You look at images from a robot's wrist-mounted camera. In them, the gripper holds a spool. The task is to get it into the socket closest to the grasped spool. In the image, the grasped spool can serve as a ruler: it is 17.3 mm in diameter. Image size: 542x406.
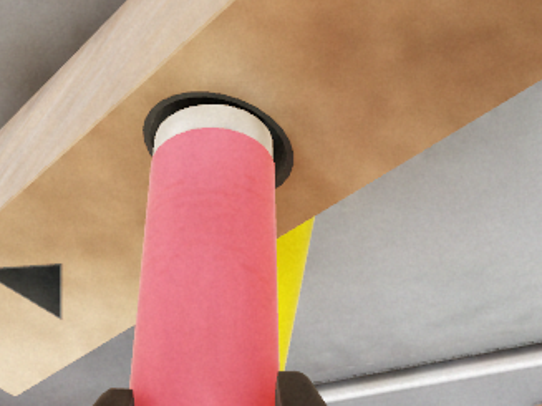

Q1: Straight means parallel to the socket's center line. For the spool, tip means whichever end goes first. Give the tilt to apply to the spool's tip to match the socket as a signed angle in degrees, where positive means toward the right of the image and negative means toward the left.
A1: +12°
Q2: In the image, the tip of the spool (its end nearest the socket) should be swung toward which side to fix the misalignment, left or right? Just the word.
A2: right
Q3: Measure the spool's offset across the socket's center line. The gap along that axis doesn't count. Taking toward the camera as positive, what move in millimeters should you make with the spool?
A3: -6.3 mm
